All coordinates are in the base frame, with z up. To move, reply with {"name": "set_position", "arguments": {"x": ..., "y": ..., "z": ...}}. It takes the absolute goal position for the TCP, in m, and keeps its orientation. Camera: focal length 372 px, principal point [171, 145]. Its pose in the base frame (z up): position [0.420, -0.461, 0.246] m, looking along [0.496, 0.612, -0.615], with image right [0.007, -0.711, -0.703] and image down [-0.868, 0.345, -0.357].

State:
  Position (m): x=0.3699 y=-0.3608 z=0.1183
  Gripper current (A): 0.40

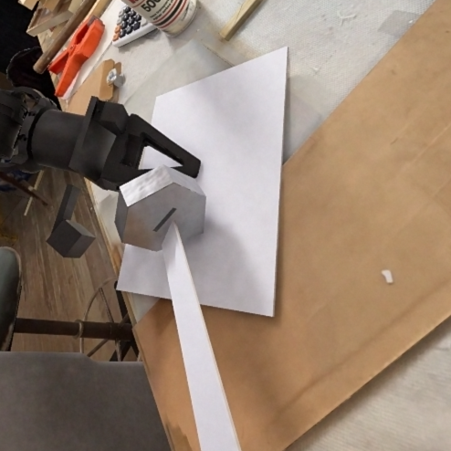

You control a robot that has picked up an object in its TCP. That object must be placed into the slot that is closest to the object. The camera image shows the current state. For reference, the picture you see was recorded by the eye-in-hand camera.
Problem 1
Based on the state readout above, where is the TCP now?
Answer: x=0.3699 y=-0.3608 z=0.1183
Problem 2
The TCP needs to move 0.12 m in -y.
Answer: {"name": "set_position", "arguments": {"x": 0.3699, "y": -0.4808, "z": 0.1183}}
